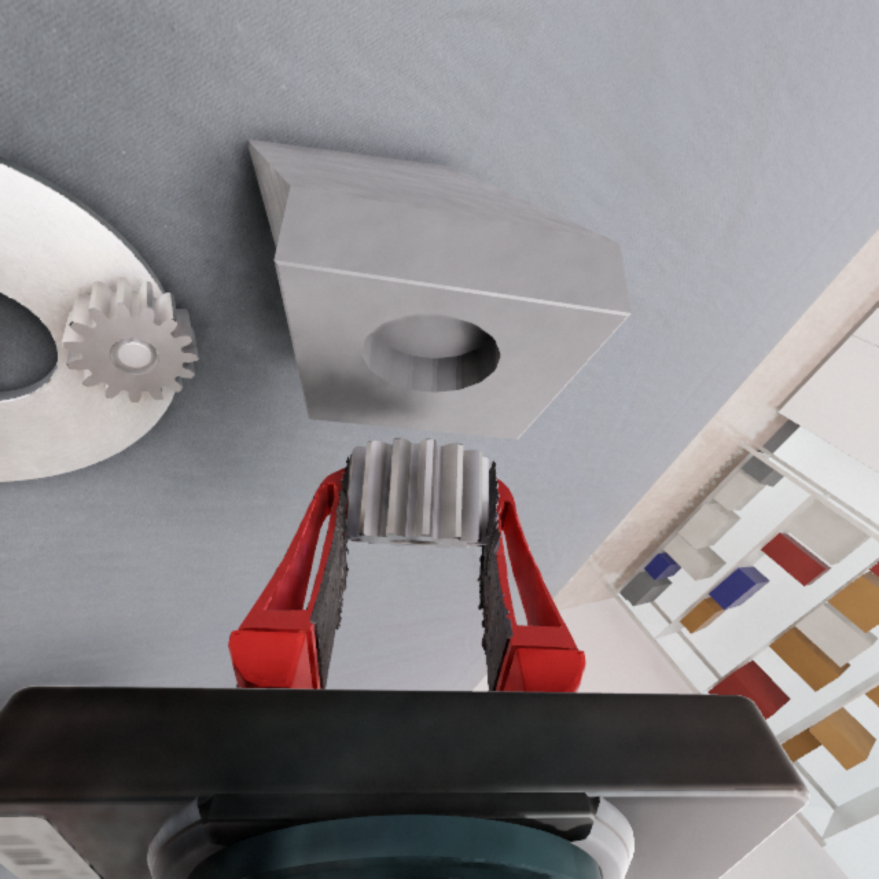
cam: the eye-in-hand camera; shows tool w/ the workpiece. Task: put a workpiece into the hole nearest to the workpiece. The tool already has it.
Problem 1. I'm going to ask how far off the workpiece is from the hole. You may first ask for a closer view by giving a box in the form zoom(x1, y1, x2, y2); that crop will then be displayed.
zoom(270, 270, 650, 650)
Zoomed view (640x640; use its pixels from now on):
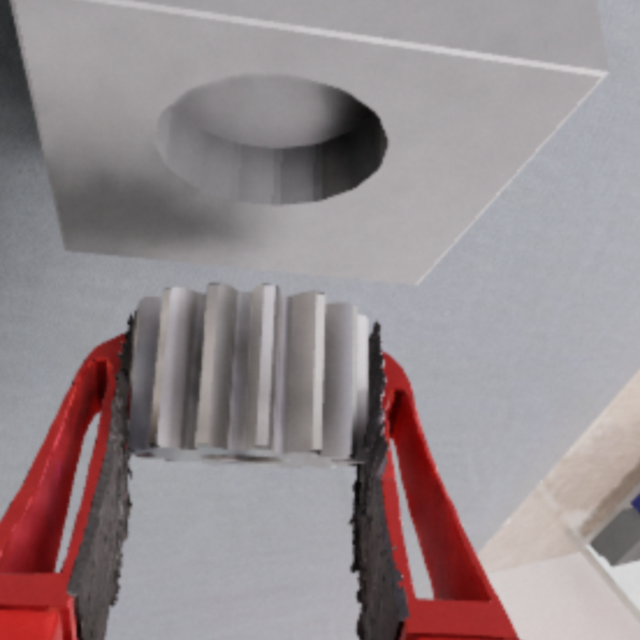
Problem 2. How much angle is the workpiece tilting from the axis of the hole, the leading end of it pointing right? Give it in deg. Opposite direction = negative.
1
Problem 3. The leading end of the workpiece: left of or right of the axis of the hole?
left
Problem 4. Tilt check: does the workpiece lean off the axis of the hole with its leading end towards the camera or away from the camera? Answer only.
towards
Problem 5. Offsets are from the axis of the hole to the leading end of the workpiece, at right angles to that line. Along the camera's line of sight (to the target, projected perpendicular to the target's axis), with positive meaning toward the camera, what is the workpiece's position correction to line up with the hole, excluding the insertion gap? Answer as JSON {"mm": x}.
{"mm": 3}
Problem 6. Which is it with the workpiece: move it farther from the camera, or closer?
Move it closer to the camera, 3 mm.
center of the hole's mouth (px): (271, 149)
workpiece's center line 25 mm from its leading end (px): (244, 456)
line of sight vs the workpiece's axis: 75 deg
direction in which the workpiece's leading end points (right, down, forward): [0.04, -0.95, 0.30]
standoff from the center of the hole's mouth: 35 mm
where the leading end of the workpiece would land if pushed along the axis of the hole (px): (259, 155)
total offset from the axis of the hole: 3 mm
